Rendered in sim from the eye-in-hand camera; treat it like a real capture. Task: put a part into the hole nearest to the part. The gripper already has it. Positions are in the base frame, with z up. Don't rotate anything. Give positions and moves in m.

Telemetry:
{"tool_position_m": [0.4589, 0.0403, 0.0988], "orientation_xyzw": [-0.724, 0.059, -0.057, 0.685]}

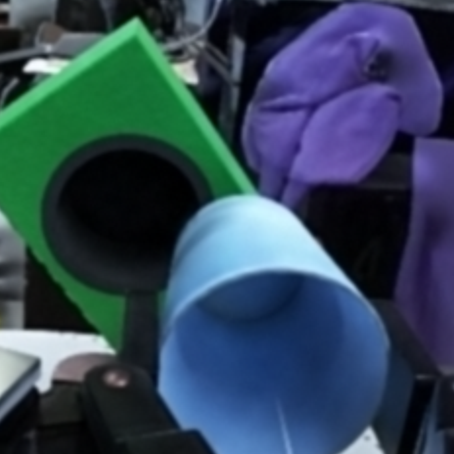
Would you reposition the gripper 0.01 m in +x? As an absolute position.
[0.4689, 0.0403, 0.0988]
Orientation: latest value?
[-0.724, 0.059, -0.057, 0.685]
